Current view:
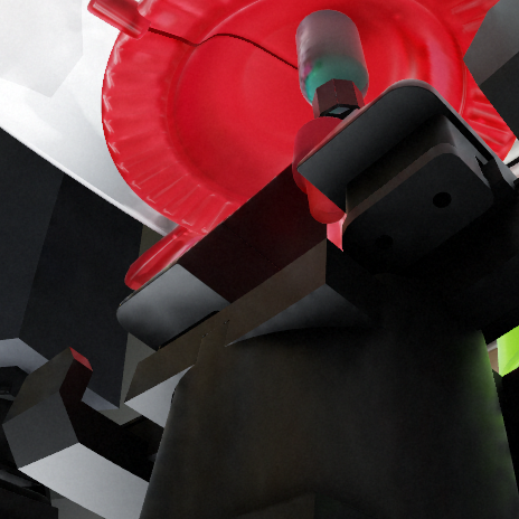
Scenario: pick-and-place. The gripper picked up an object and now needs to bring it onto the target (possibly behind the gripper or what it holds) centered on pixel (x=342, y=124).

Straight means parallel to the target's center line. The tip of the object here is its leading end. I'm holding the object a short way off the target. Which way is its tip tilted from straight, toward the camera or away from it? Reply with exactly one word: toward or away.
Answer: away

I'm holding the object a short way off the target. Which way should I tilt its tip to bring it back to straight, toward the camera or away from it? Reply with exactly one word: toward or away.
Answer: toward

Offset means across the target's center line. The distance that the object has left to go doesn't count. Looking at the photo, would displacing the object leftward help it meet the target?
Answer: No

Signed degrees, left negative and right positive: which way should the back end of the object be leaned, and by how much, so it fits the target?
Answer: +3°

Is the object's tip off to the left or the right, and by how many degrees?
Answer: The right, 3°

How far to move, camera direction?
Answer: 1.9 mm toward the camera.

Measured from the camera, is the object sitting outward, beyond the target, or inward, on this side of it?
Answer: Outward
